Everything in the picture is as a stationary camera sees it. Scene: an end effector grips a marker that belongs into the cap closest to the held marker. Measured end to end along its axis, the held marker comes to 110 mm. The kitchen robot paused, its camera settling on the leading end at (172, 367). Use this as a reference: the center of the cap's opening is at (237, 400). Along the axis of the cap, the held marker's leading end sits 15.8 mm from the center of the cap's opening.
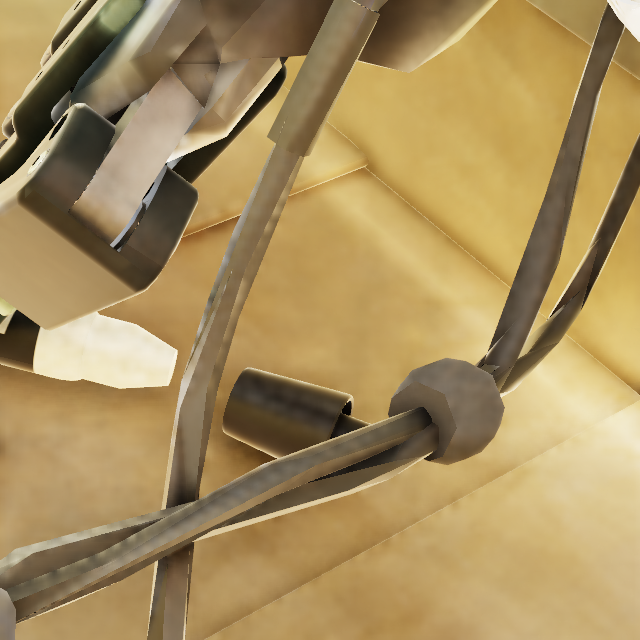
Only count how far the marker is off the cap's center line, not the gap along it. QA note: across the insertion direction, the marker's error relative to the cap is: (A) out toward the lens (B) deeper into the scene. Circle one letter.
A
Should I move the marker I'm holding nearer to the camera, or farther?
I should move it farther.
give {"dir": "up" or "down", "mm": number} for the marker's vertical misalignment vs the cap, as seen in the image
{"dir": "up", "mm": 2}
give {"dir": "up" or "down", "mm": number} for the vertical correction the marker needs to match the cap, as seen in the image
{"dir": "down", "mm": 2}
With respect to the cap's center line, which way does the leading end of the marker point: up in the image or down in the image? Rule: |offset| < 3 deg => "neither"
Up
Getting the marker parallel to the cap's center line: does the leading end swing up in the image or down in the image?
Down
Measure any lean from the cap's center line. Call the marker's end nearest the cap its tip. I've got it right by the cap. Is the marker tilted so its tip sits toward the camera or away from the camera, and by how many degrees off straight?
Tip away from the camera, 9°
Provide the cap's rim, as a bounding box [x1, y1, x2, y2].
[223, 368, 250, 432]
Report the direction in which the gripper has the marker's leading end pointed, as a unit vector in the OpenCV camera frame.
[0.97, 0.25, -0.04]
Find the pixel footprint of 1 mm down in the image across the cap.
4.6
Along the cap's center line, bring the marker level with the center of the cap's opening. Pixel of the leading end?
(238, 392)
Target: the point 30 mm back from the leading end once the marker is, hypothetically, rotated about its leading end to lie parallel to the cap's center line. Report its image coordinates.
(48, 322)
